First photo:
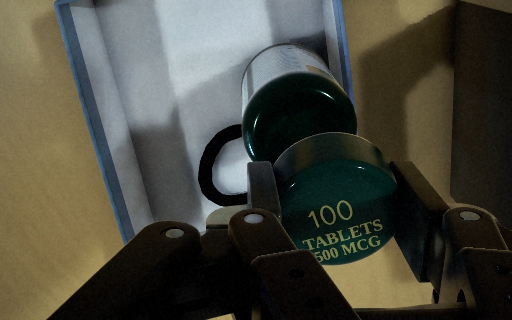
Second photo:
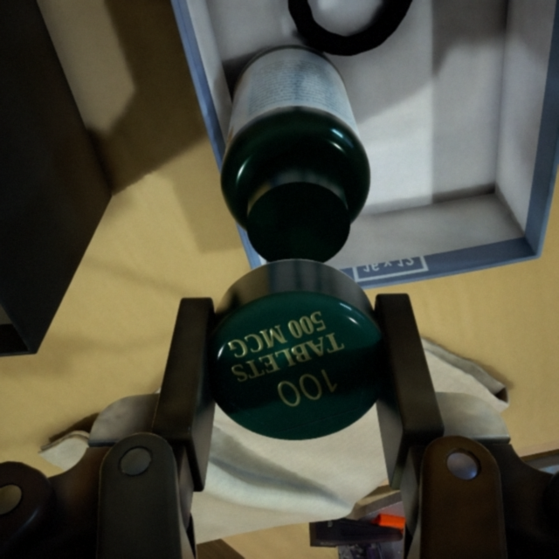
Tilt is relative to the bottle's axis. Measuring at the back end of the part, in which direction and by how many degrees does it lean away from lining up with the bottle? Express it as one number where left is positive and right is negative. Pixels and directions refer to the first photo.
+4°

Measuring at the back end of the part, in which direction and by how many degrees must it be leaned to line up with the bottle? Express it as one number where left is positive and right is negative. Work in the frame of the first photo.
-4°

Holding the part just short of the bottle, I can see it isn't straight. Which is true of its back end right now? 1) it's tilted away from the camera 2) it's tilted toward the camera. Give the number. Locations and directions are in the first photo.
1

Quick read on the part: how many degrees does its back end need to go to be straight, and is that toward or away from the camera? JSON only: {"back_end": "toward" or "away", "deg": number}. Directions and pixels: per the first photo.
{"back_end": "toward", "deg": 11}

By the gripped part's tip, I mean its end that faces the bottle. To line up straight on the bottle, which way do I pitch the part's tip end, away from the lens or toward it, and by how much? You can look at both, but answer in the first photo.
Away from the lens, 11°

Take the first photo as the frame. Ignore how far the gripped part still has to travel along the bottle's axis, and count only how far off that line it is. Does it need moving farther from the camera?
Yes.

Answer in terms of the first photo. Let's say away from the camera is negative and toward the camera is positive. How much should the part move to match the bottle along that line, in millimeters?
-2.9 mm

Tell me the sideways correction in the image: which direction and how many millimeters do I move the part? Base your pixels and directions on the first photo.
Left, 3.7 mm
